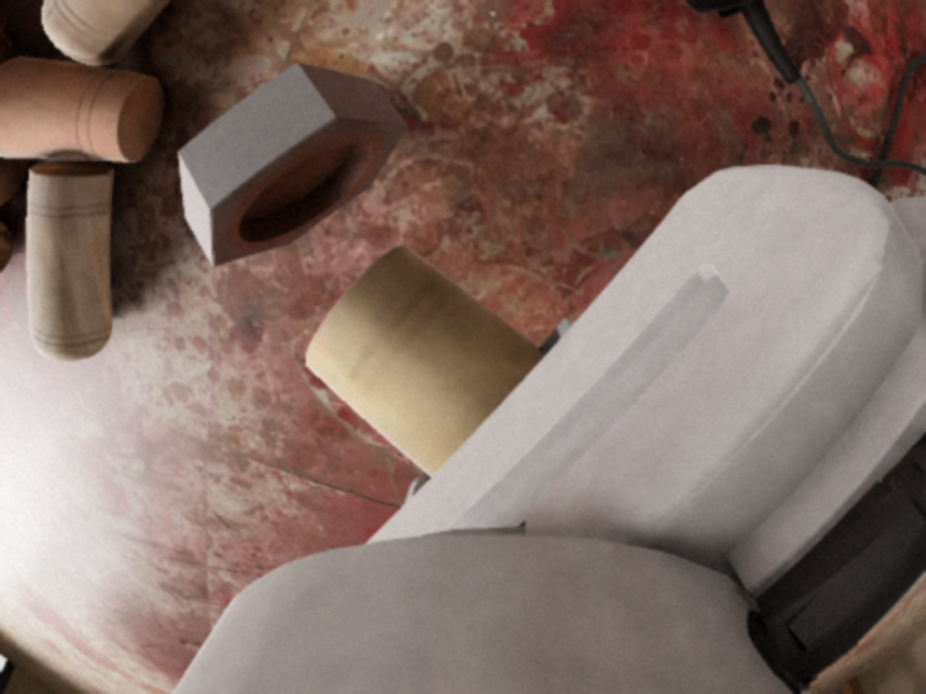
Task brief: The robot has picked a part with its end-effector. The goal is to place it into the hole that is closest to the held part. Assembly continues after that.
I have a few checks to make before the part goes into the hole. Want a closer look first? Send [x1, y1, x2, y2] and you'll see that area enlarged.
[140, 50, 570, 480]
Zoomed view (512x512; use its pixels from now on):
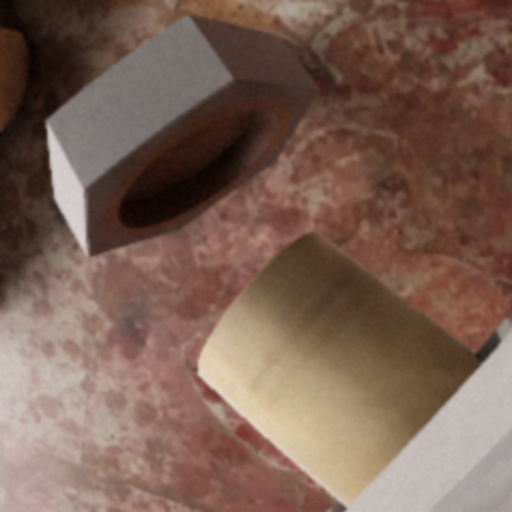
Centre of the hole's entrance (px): (199,172)
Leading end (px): (257,303)
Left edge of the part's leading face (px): (198,374)
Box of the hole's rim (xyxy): [118, 110, 276, 228]
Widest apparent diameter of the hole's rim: 186 px
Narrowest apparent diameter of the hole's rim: 64 px
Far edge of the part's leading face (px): (268,313)
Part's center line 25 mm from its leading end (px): (320,356)
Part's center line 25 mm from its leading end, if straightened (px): (303,371)
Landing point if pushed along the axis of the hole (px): (180,184)
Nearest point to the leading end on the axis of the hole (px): (277,289)

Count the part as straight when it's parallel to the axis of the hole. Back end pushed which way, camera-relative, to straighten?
Away from the camera.

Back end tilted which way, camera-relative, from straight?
Toward the camera.

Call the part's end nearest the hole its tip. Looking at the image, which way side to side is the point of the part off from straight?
Left

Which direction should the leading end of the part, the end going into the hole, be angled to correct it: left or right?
right
